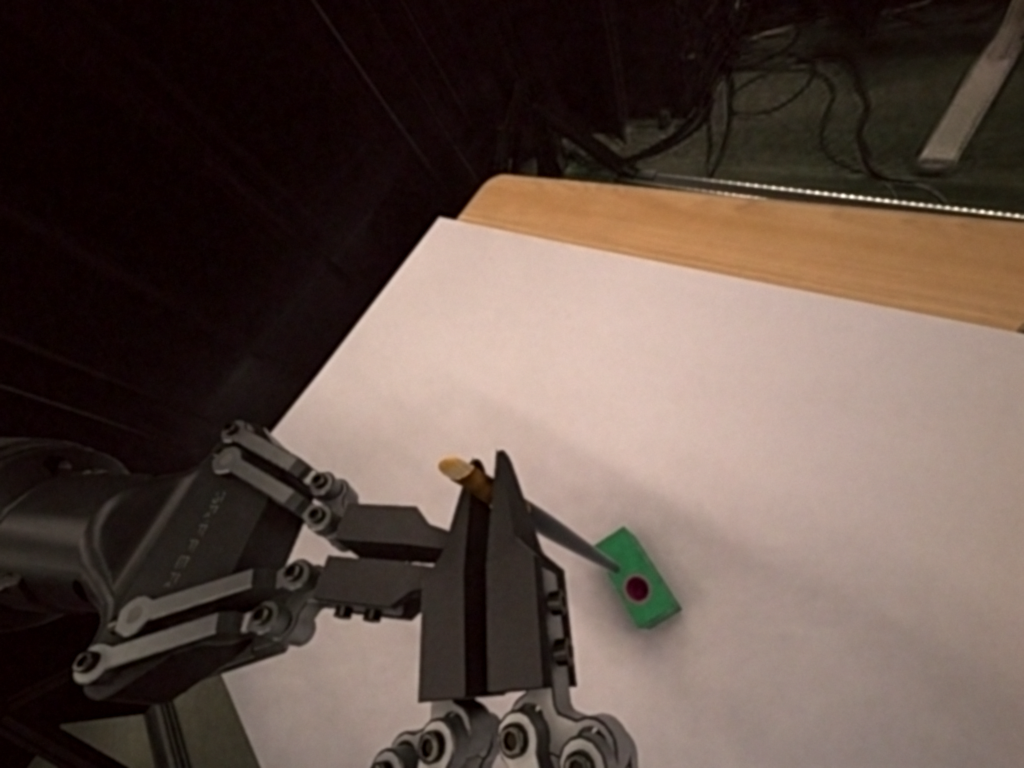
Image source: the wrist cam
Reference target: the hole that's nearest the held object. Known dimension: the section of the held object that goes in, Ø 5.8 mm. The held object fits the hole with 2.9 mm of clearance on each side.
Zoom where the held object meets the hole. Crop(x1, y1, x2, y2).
crop(580, 530, 680, 630)
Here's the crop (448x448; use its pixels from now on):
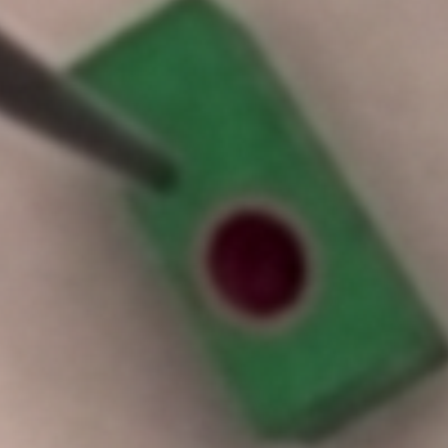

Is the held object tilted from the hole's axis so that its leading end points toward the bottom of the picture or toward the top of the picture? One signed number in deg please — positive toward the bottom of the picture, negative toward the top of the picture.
3

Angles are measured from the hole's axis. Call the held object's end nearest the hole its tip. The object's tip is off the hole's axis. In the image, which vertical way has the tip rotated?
Down

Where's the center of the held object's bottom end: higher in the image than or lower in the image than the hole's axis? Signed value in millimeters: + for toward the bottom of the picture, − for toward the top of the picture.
-7.2

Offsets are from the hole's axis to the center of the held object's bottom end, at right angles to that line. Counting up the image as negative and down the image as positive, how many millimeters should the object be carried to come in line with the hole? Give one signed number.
+7.2 mm

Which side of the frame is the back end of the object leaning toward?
Left

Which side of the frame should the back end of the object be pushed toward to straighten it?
Right

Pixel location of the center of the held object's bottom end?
[160, 174]

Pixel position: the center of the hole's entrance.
[256, 262]

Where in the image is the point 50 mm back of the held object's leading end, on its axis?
[8, 79]

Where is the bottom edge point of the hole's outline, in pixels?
[263, 316]

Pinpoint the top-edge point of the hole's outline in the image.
[249, 210]

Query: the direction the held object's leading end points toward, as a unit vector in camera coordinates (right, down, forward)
[0.46, 0.49, 0.74]

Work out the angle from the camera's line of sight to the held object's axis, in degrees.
18°

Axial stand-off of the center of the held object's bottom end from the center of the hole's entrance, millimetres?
Unclear from nearly end-on: roughly 9 to 36 mm. A look from the side would help.

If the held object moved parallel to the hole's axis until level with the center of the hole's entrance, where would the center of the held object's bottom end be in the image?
[208, 200]
